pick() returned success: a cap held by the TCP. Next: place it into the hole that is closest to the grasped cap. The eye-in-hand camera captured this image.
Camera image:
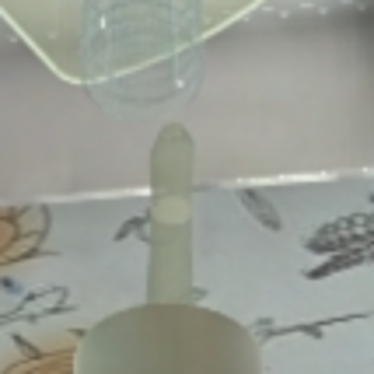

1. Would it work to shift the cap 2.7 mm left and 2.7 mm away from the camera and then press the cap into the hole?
Not yet. That move goes the wrong way. Swing the cap's tail end 3° towards the camera, pivoting on its leading end. Move the cap 2.7 mm left and 2.7 mm towards the camera. Then push it straight in.
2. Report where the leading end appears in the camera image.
[172, 130]
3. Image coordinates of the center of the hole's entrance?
[142, 79]
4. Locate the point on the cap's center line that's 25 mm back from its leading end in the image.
[169, 343]
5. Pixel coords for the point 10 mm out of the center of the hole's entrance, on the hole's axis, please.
[142, 152]
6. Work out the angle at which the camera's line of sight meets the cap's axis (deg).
44°
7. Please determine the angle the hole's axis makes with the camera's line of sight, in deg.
40°
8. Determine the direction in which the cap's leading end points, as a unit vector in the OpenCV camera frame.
[0.02, -0.73, 0.68]
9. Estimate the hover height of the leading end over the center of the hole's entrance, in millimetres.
4.0 mm
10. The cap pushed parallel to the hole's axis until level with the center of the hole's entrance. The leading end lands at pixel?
[171, 102]
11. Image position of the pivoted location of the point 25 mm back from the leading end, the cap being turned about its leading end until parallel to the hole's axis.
[176, 333]
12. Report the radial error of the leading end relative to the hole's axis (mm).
3.8 mm
